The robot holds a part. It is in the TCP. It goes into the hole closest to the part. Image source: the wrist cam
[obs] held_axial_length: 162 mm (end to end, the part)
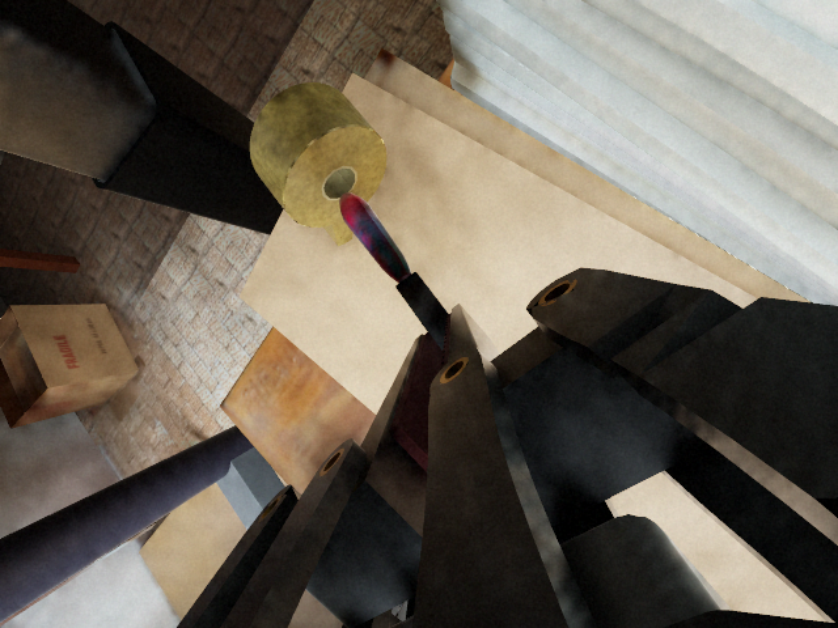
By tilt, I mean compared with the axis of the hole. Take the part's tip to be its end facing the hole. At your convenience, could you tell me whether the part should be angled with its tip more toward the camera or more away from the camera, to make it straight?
Toward
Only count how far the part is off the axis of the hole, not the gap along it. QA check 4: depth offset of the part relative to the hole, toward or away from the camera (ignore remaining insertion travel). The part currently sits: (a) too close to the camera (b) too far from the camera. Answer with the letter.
b
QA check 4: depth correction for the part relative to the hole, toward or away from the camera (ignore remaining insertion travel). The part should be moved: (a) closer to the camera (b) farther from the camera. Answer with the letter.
a
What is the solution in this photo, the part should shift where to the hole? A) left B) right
B
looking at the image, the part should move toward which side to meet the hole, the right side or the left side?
the right side
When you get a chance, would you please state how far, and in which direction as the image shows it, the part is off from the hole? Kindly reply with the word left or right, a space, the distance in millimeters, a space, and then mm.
left 2.6 mm
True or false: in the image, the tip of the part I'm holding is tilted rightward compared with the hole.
True
